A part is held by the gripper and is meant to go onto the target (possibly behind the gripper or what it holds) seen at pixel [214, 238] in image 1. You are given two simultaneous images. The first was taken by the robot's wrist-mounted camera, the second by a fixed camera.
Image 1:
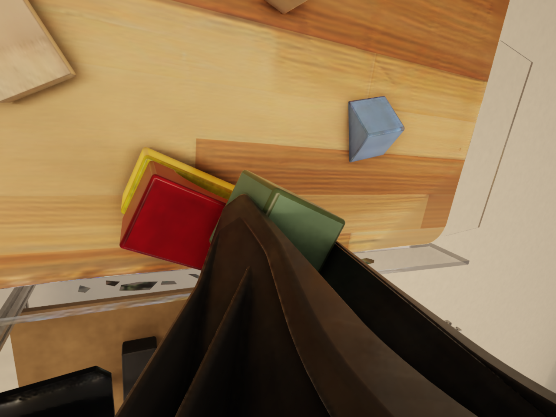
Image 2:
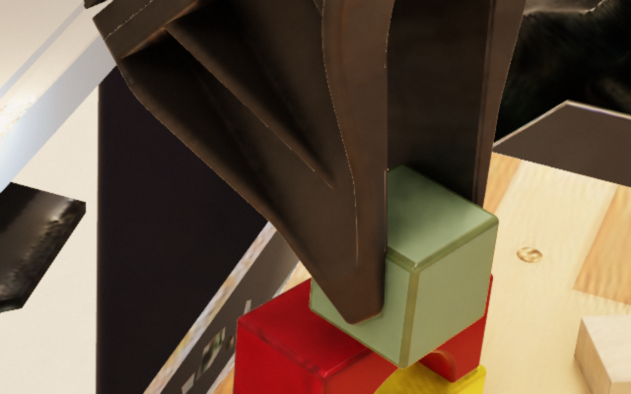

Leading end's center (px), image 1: (257, 218)
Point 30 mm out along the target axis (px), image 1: (236, 276)
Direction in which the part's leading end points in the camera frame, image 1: [-0.43, -0.30, 0.85]
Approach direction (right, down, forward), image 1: [-0.41, -0.30, 0.86]
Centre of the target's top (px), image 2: (368, 294)
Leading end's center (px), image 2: (396, 314)
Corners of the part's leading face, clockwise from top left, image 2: (305, 310), (390, 259), (486, 318), (402, 374)
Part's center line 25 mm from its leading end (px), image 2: (407, 226)
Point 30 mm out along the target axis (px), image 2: (380, 190)
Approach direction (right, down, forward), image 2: [-0.08, 0.83, 0.55]
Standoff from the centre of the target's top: 7.6 mm
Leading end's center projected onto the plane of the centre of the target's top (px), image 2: (393, 340)
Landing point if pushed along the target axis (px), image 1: (251, 211)
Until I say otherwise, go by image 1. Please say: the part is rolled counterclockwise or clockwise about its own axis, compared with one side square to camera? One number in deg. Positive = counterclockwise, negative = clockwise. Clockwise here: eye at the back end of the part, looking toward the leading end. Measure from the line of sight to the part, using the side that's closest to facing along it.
17
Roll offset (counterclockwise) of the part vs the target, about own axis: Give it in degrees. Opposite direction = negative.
0
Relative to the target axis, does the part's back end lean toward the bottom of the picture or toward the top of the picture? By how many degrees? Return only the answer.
0°
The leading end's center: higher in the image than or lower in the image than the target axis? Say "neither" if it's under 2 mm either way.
Higher
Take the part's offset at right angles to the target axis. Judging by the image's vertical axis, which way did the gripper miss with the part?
Up
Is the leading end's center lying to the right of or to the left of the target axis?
Right
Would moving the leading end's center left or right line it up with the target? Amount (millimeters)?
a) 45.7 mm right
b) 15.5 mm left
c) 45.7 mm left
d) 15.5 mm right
b
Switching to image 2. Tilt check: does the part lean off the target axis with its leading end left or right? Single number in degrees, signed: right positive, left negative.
0
